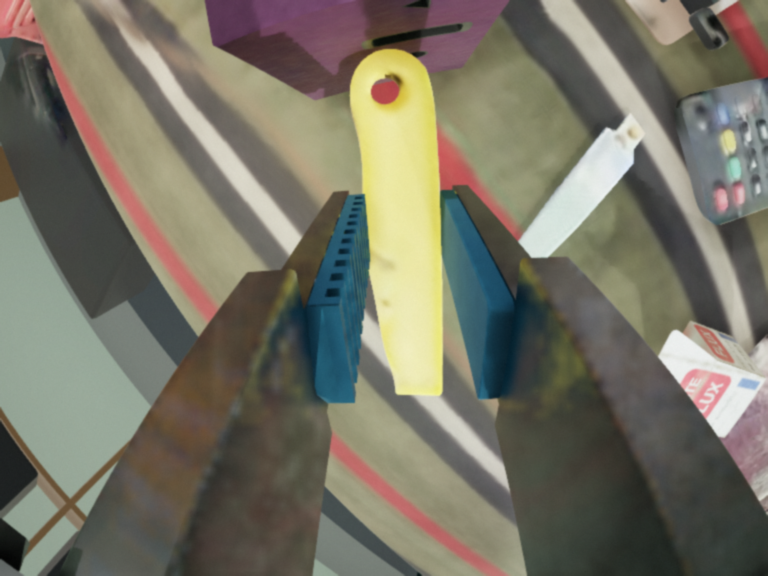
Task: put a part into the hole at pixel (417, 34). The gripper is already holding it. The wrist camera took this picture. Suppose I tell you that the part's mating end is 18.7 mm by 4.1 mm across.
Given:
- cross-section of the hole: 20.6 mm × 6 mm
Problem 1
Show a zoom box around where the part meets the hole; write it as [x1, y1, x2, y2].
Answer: [190, 0, 580, 390]
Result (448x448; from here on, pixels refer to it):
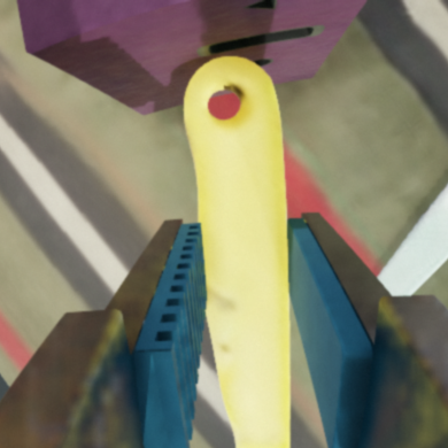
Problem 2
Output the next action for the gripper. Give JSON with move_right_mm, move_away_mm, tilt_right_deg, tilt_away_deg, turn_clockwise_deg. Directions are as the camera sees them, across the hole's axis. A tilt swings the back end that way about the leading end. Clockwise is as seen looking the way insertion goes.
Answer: {"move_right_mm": 7.4, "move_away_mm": -2.3, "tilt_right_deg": 8, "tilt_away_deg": 0, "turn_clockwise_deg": 0}
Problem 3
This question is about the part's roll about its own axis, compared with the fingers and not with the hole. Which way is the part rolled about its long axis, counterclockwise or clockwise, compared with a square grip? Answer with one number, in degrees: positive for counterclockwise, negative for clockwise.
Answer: 1
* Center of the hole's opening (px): (261, 39)
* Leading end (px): (226, 57)
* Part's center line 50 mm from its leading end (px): (248, 298)
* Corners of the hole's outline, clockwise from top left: (207, 46), (315, 26), (310, 35), (209, 54)
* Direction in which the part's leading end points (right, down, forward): [-0.10, -0.94, -0.33]
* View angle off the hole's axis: 73°
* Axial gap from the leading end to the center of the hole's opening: 1.4 mm
